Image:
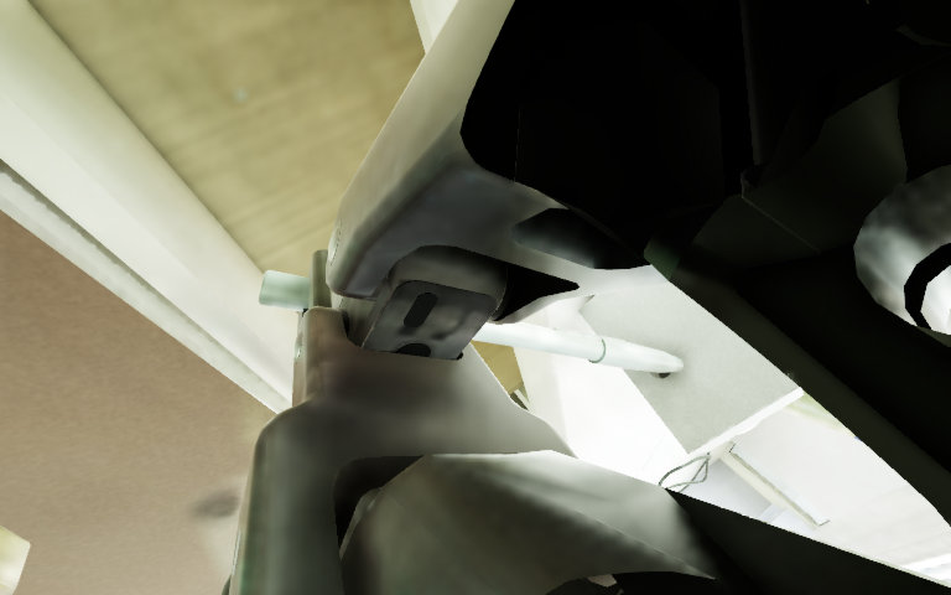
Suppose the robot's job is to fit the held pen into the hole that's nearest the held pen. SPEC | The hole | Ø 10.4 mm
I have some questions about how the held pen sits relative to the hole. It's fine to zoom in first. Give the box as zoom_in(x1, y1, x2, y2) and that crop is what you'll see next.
zoom_in(620, 320, 750, 450)
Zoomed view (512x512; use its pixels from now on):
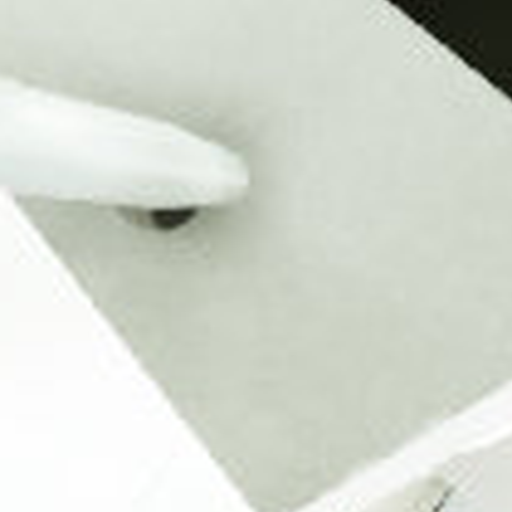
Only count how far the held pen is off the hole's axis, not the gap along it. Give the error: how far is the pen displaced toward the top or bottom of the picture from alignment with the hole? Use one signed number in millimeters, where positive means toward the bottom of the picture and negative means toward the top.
-4 mm
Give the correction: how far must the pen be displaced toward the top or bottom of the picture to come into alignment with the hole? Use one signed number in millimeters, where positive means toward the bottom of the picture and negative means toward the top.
+4 mm
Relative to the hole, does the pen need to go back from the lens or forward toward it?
Back from the lens, 6 mm.
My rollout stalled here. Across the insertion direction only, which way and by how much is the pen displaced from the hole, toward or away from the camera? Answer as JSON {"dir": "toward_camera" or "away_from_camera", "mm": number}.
{"dir": "toward_camera", "mm": 6}
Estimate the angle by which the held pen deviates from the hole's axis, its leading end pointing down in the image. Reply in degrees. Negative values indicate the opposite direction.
-9
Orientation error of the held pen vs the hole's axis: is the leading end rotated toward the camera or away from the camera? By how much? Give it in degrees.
Toward, 15 degrees
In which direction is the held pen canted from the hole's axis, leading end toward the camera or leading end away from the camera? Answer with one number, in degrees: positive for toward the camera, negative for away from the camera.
+15
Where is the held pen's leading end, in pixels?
(220, 176)
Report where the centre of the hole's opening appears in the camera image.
(153, 185)
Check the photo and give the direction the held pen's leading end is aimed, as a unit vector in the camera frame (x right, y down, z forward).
[0.86, 0.20, 0.47]
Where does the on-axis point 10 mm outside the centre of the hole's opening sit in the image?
(125, 173)
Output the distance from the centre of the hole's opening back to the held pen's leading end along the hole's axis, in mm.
2 mm
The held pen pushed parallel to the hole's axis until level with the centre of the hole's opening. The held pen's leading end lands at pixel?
(225, 179)
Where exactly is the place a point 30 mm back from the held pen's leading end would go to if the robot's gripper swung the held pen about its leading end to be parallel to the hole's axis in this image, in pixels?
(134, 134)
